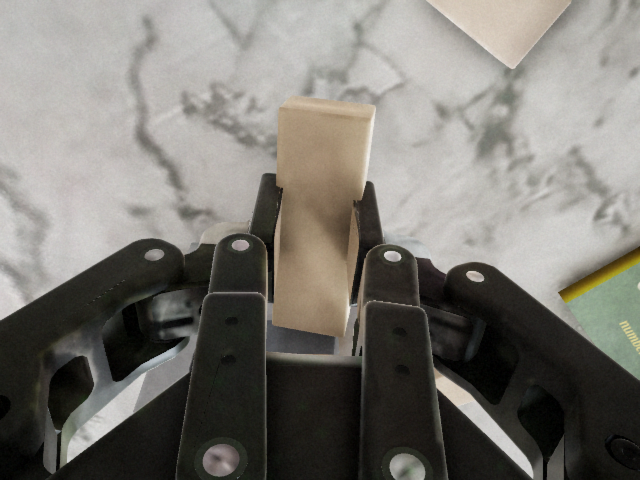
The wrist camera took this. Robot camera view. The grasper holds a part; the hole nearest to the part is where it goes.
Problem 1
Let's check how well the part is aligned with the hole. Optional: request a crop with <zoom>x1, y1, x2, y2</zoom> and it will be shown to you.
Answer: <zoom>80, 60, 420, 400</zoom>
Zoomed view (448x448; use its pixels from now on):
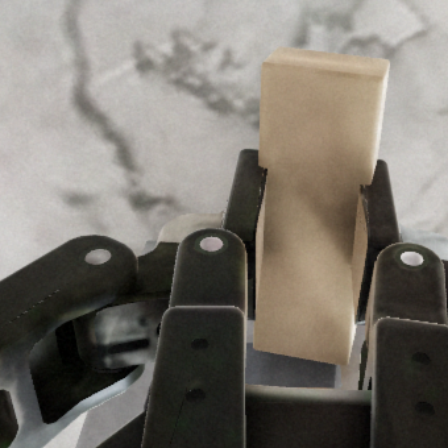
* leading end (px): (305, 341)
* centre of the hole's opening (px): (289, 364)
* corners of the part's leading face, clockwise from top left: (266, 317), (355, 333), (347, 368), (252, 350)
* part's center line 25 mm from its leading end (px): (311, 262)
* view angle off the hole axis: 47 degrees
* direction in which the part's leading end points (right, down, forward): [-0.07, 0.86, 0.51]
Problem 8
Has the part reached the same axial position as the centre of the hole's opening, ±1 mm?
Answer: yes
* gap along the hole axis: 0.4 mm
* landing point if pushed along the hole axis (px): (305, 343)
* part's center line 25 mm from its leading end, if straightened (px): (310, 264)
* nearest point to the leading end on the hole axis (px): (289, 363)
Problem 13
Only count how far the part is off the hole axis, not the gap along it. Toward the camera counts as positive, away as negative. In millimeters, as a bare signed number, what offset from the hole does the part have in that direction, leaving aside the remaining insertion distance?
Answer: -8.6
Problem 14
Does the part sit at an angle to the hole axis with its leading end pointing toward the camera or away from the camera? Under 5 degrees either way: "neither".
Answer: neither
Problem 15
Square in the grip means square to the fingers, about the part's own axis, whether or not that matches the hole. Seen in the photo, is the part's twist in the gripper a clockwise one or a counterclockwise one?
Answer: It's a clockwise twist.
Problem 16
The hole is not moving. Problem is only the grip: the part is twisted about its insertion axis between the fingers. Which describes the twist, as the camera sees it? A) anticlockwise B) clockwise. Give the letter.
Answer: B
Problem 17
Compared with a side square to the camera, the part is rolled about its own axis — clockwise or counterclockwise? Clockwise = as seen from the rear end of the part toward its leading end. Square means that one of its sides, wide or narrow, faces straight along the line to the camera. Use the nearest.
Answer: clockwise
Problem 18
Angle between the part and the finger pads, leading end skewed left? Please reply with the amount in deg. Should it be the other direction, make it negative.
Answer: -1
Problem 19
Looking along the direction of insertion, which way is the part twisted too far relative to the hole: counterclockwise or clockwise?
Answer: clockwise
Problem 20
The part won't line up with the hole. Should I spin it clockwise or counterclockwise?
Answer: Spin it 13° counterclockwise.
